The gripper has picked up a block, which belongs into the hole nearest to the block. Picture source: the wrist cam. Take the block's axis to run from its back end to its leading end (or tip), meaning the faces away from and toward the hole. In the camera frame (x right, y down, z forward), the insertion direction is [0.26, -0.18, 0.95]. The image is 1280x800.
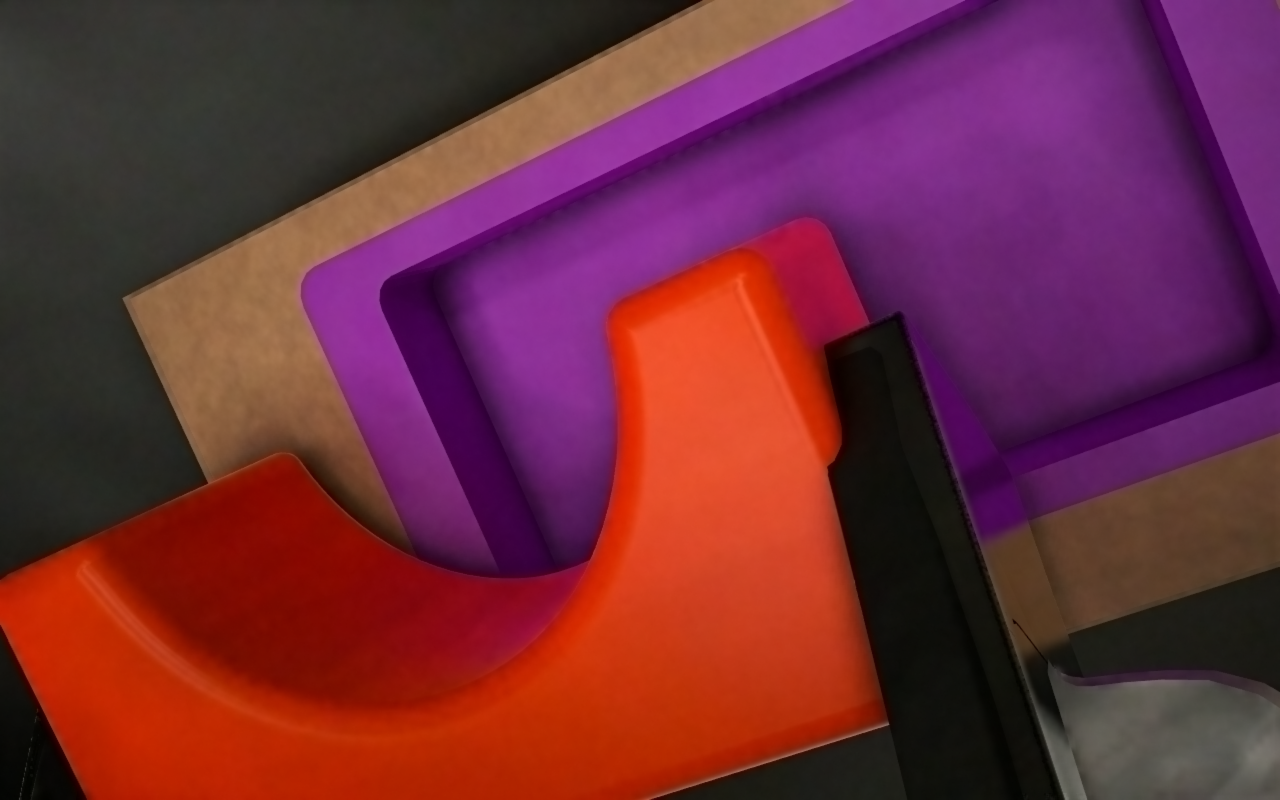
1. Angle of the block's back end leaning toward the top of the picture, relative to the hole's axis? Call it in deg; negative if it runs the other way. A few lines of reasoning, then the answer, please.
Leading end at [562, 517]
20 mm back along its center line: [472, 596]
If it were straight, that would be at [471, 592]
The difference has a component of 3.9 px toward the bottom of the picture
At about 13.62 px/mm, that's 3.9 / 13.62 = 0.3 mm
Its back end leans asin(0.3 / 20) = 1° that way, so its leading end points toward the top of the picture
Answer: -1
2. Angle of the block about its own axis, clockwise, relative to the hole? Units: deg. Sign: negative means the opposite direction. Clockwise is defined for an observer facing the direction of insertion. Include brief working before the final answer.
Across its leading end, its midline runs from [489, 358] to [633, 673]
Matched to the hole, that would run from [489, 358] to [633, 674]
So it's rolled about 0°
Answer: 0
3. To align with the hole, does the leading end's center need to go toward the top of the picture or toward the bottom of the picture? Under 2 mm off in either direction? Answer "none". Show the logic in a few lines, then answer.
Leading end at [562, 517], hole at [800, 324]
Gap along the axis ≈ 2.0 mm
Pushed straight in, it lands at [569, 511]
Its miss has a component of 199.4 px toward the bottom of the picture
Scale that way ≈ 11.87 px/mm
Offset = 199.4 / 11.87 = 16.8 mm
Answer: Up
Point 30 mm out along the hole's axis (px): [722, 390]
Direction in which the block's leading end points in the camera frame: [0.26, -0.20, 0.95]
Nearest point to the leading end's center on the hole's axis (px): [796, 327]
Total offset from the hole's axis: 25.7 mm
